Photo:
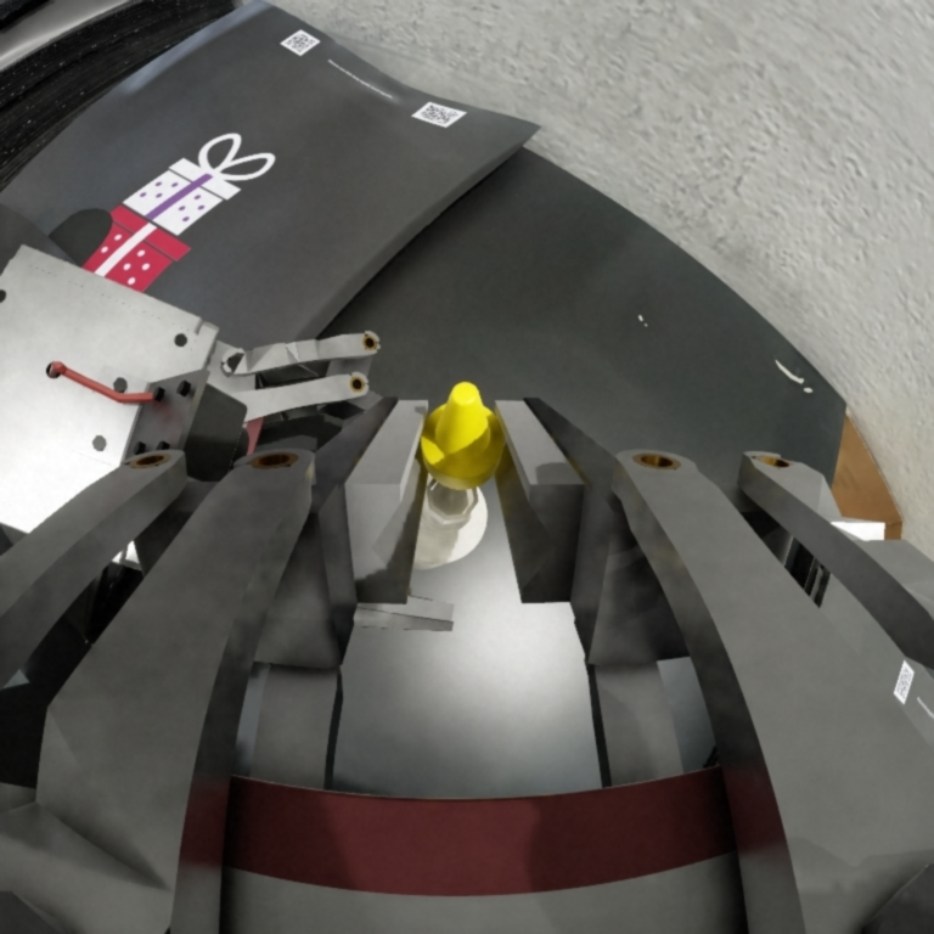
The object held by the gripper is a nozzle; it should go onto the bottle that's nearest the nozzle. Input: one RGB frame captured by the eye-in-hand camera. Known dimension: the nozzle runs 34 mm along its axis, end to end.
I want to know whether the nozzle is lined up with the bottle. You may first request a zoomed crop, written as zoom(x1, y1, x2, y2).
zoom(390, 350, 580, 540)
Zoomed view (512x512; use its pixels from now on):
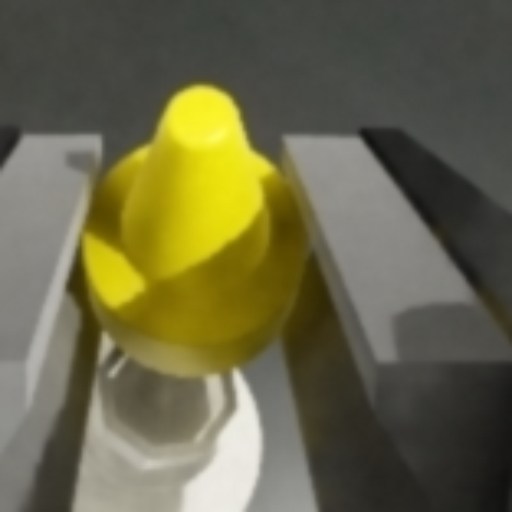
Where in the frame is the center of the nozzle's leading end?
(192, 279)
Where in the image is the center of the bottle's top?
(167, 388)
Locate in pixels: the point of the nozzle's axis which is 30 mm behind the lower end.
(200, 139)
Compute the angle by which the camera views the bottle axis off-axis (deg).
13.1 degrees
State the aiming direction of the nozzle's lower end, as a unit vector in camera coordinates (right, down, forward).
[-0.03, 0.32, 0.95]
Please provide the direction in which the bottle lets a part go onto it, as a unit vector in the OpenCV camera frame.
[-0.17, 0.24, 0.96]
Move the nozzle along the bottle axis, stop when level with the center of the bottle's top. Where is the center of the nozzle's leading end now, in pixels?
(171, 314)
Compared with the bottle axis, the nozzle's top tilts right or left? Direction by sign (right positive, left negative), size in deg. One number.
-8.0
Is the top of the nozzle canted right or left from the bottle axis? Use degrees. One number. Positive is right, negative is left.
-8.0
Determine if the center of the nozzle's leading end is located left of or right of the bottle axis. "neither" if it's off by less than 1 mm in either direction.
neither
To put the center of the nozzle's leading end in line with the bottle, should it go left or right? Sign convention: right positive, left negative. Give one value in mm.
-0.4
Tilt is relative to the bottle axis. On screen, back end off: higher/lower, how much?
Higher, 4.5°
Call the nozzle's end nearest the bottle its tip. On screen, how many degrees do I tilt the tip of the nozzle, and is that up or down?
4.5°, up
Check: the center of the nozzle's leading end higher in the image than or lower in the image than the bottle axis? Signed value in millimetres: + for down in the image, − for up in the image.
-8.1
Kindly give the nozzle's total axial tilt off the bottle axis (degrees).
9.2 degrees
